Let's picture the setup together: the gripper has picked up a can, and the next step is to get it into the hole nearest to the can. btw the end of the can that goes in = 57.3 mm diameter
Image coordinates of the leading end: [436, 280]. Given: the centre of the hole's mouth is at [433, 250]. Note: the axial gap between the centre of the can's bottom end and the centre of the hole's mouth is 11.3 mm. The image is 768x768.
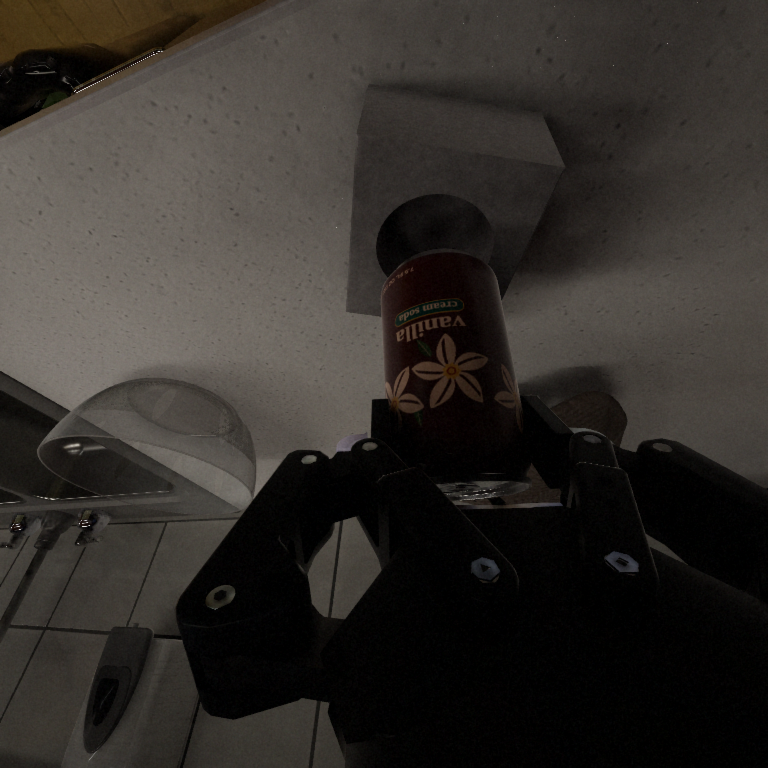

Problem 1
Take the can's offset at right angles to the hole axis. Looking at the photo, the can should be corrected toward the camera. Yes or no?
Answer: Yes
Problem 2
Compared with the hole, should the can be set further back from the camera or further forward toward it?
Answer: Further forward
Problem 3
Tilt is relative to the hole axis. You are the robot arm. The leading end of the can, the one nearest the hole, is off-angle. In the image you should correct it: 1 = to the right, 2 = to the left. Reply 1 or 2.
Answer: 1
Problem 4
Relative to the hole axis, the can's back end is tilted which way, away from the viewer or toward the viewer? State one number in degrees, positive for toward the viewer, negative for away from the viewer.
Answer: -13
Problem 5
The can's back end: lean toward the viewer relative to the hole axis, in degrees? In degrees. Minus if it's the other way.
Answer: -13
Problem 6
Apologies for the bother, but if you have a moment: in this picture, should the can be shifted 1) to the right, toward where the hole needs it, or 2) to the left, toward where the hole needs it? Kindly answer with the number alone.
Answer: 2
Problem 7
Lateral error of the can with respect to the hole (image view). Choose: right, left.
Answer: Right
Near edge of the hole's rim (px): [432, 194]
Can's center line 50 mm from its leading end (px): [446, 369]
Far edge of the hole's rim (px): [434, 295]
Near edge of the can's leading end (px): [436, 247]
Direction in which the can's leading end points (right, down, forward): [-0.04, -0.91, 0.40]
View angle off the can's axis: 52°
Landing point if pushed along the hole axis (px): [436, 266]
